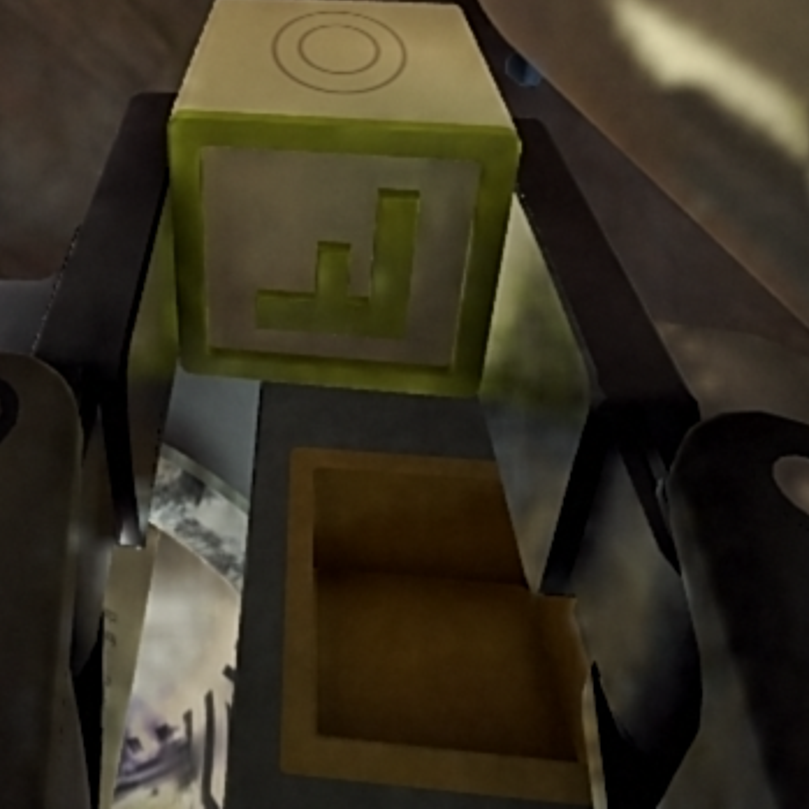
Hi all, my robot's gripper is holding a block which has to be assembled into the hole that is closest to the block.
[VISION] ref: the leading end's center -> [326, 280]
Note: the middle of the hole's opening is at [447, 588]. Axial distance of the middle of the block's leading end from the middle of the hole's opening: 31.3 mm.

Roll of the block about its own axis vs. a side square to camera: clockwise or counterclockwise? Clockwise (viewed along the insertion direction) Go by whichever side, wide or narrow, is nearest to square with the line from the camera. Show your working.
Across its leading end, its midline runs from [202, 270] to [454, 290]
Square to the camera, that would run from [203, 266] to [454, 294]
So it's rolled about 3° counterclockwise
Answer: Counterclockwise
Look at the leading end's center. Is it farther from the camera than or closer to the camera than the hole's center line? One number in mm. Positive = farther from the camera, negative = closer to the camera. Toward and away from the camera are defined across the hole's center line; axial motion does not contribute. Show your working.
Leading end at [326, 280], hole at [447, 588]
Gap along the axis ≈ 31.3 mm
Pushed straight in, it lands at [315, 497]
Its miss has a component of 61.0 px farther from the camera
Scale that way ≈ 7.19 px/mm
Offset = 61.0 / 7.19 = 8.5 mm
Answer: 8.5
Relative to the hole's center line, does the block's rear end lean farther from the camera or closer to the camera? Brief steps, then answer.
If it were straight, the block would be seen about 58° from end-on
It's seen about 50° from end-on
Its rear end leans 58 - 50 = 8° closer to the camera, so its leading end points farther from the camera
Answer: Closer
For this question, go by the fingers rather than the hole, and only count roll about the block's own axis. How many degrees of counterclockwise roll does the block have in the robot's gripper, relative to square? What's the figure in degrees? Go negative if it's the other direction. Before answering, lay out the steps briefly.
Across its leading end, its midline runs from [202, 270] to [454, 290]
Square in the fingers, that would run from [201, 273] to [453, 287]
So it's rolled about 2° clockwise
Answer: -2
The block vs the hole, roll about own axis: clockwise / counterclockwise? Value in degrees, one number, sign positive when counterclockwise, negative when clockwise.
-1
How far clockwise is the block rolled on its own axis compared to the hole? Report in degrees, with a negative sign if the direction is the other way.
1
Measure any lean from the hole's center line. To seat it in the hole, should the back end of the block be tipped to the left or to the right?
left
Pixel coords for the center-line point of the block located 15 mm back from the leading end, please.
[334, 169]
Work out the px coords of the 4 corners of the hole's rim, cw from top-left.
[312, 465], [543, 483], [648, 772], [313, 735]
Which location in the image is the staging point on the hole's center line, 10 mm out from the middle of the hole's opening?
[455, 517]
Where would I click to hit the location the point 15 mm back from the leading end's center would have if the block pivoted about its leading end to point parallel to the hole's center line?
[332, 159]
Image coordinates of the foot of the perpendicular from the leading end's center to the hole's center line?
[475, 348]
